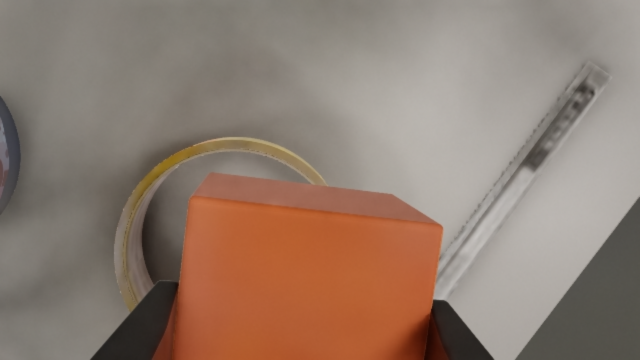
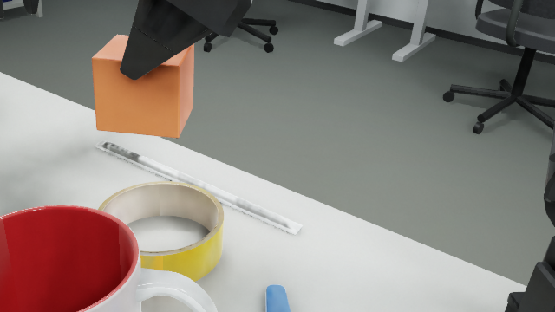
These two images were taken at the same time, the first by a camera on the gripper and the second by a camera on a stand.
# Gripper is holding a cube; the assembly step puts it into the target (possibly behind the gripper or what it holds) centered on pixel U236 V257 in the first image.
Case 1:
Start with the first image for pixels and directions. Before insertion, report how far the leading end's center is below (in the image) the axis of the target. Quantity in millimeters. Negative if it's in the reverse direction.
-10
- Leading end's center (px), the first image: [290, 278]
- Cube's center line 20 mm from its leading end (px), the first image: [294, 299]
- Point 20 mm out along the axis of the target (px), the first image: [233, 271]
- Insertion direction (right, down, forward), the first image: [-0.08, -0.11, 0.99]
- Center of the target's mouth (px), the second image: [160, 215]
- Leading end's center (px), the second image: [147, 118]
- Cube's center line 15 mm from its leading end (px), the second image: [147, 97]
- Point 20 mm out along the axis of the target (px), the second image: [160, 191]
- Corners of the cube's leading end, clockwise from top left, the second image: [119, 100], [193, 107], [179, 139], [96, 130]
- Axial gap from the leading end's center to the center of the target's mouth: 65 mm
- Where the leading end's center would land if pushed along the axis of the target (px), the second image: [149, 200]
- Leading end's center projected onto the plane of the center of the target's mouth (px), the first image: [284, 231]
